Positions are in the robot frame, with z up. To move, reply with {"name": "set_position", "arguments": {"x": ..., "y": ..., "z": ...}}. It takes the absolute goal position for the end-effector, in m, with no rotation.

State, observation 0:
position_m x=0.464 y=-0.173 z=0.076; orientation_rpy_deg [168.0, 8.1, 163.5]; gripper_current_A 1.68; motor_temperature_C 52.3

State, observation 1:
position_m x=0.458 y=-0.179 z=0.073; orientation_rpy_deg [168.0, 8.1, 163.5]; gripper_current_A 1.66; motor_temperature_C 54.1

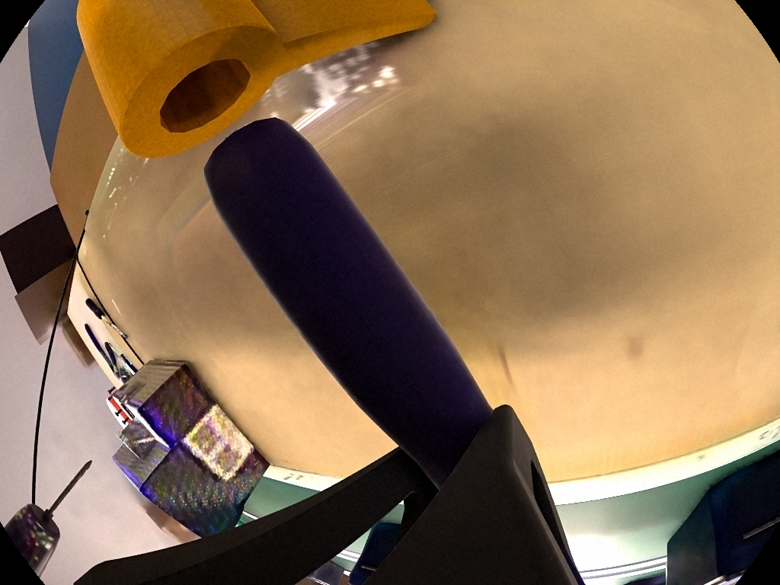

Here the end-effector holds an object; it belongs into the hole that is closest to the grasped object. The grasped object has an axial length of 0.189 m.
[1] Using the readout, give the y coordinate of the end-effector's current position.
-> -0.179
